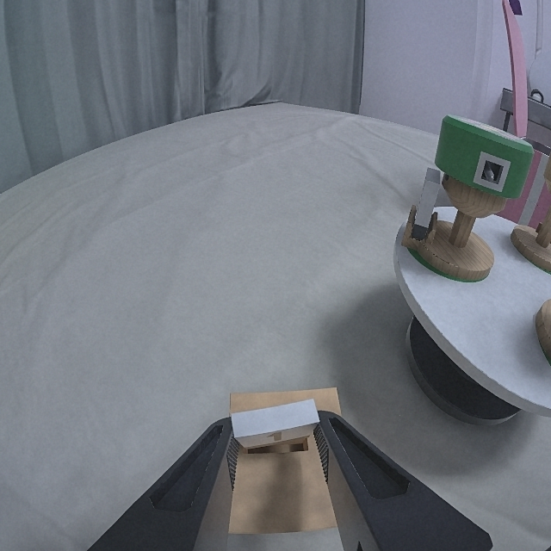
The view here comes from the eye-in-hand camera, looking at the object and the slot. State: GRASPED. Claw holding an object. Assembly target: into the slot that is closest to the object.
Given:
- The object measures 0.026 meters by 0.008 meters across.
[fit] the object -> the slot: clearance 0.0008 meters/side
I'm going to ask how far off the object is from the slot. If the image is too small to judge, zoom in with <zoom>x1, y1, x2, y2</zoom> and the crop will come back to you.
<zoom>210, 360, 320, 470</zoom>
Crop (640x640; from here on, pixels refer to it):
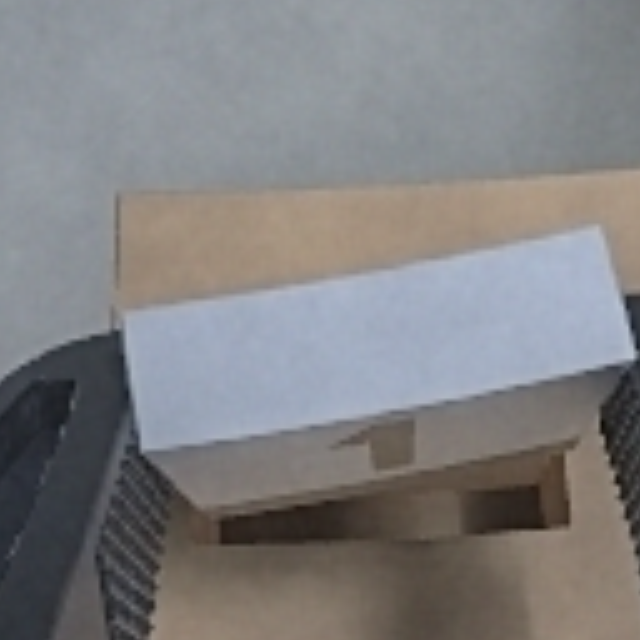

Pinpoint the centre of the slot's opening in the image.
(378, 480)

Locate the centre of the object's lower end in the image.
(382, 439)

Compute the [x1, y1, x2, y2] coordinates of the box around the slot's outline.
[191, 410, 572, 544]

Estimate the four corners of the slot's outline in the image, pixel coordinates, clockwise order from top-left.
(191, 427), (559, 410), (572, 527), (191, 544)

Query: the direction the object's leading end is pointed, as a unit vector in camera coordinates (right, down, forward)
[0.01, 0.65, 0.76]

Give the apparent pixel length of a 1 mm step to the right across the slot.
13.7

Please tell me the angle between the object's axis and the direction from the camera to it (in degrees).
9°

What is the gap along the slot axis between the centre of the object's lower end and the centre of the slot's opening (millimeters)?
5.8 mm

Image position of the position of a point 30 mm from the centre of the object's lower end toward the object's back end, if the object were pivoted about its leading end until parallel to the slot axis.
(376, 280)

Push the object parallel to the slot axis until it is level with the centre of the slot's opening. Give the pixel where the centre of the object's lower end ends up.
(383, 461)

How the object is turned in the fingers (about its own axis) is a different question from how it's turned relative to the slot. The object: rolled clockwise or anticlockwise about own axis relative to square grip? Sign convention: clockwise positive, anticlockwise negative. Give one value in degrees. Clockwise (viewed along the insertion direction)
-8

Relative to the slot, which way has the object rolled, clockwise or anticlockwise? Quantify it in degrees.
anticlockwise, 8°

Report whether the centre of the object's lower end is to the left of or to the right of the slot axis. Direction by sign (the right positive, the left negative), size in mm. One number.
+0.4

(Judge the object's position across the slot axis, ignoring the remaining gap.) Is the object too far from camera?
Yes

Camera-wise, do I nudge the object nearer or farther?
nearer

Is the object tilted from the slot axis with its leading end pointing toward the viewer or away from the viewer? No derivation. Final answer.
away

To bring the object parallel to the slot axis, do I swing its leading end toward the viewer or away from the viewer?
toward
